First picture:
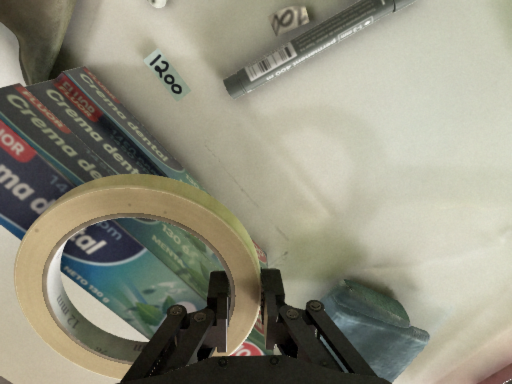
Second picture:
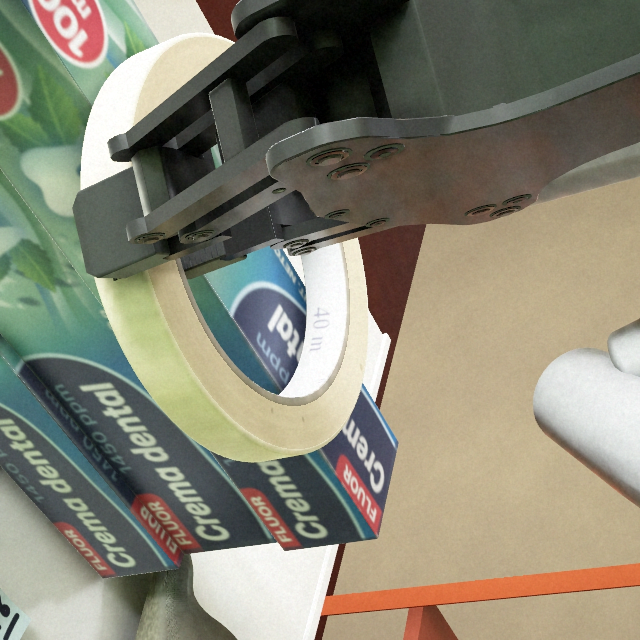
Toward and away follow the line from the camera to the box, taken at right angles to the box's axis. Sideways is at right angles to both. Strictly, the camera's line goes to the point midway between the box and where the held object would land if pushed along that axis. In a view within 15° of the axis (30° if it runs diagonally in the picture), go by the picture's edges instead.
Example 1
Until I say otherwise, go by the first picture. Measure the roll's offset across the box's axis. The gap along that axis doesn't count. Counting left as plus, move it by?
12 mm
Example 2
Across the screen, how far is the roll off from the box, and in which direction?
12 mm to the right
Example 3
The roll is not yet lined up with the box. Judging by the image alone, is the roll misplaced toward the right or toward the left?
Toward the right
